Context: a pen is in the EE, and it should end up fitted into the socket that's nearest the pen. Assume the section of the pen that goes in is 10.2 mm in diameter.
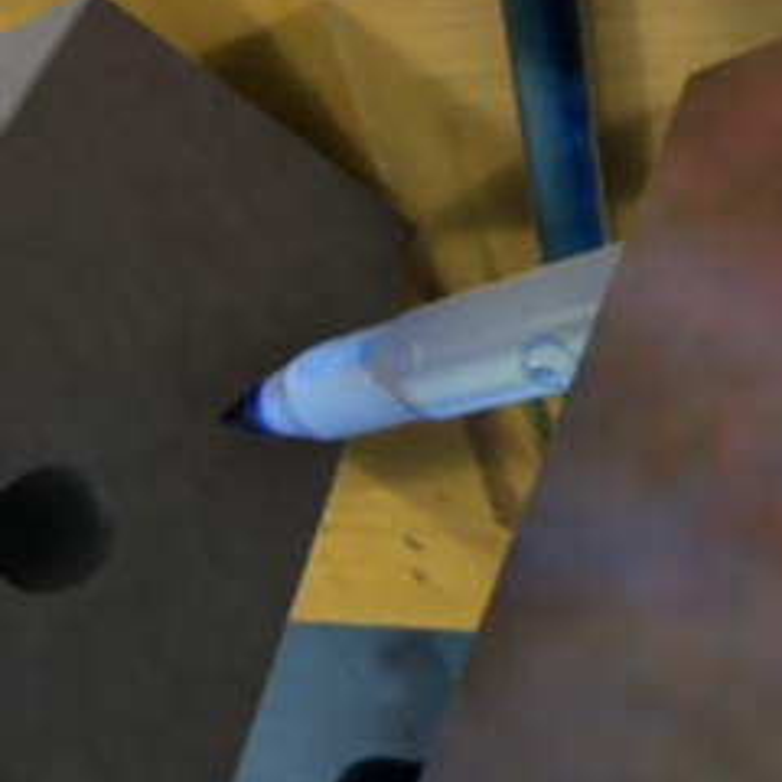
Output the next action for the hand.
Move the pen 5.8 mm down in the image and 14.7 mm closer to the camera. Then guide it straight in.

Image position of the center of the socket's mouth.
(55, 528)

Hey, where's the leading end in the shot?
(220, 421)

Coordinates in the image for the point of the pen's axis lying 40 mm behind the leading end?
(527, 336)

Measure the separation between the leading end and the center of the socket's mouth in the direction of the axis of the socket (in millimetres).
3.9 mm

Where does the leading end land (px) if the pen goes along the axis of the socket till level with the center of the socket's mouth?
(195, 428)

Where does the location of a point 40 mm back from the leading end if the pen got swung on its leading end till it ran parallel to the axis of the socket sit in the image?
(532, 336)
